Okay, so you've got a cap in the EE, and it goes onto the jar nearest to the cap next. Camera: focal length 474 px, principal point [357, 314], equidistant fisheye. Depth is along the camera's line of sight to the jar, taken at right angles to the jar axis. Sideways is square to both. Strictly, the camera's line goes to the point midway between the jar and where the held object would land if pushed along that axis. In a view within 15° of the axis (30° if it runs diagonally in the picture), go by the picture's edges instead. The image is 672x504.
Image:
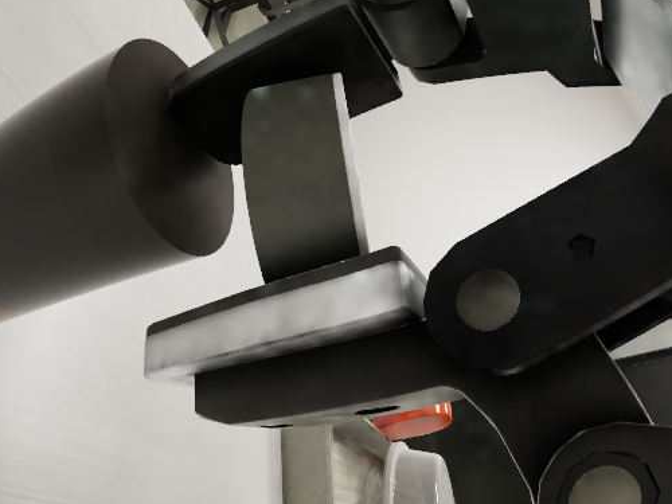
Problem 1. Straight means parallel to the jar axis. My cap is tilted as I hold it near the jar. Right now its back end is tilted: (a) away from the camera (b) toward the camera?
a
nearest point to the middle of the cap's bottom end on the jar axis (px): [259, 114]
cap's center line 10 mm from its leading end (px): [343, 205]
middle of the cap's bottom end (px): [280, 216]
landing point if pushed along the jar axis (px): [199, 239]
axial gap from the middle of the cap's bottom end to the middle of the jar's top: 15.0 mm
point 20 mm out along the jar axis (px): [288, 105]
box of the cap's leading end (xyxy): [241, 89, 307, 345]
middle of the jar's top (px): [181, 143]
